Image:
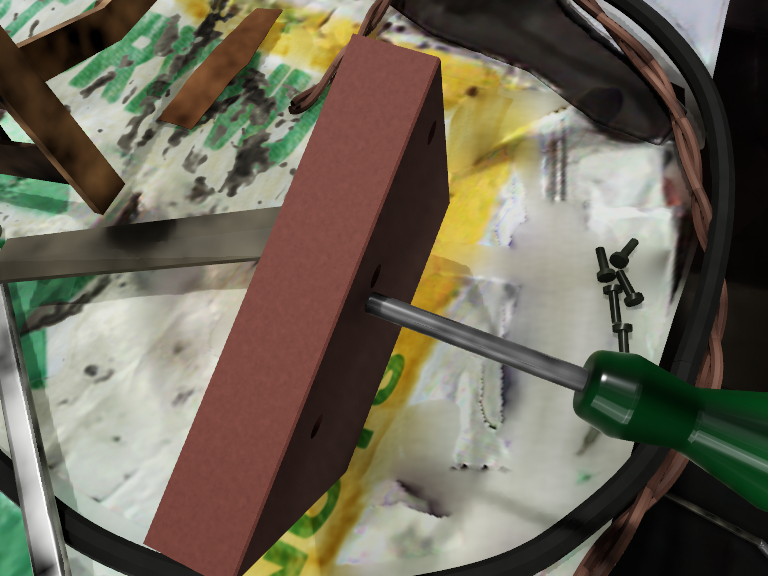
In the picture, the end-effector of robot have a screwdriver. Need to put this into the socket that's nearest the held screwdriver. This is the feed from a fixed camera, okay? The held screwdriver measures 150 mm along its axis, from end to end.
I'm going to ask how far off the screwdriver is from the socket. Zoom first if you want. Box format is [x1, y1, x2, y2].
[290, 160, 500, 370]
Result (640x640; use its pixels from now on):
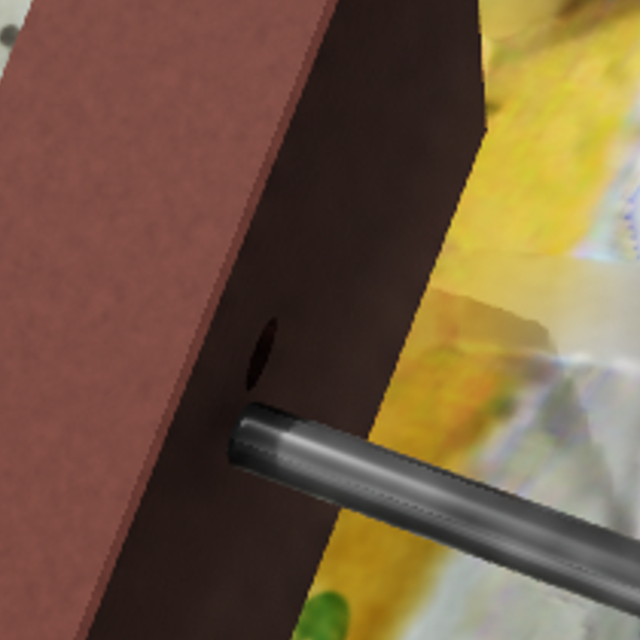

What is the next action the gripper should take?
Shift the screwdriver 0.0061 m up in the image and 0.0053 m away from the camera. Then push it straight in.

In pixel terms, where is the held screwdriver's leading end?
[236, 430]

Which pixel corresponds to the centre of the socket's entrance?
[261, 354]

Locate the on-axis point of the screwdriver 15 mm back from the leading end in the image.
[427, 500]

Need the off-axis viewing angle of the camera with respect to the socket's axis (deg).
78

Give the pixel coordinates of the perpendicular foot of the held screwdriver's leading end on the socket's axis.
[278, 360]

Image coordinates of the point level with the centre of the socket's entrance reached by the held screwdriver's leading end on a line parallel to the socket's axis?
[219, 423]

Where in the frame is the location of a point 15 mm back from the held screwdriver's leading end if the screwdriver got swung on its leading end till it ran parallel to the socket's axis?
[427, 503]
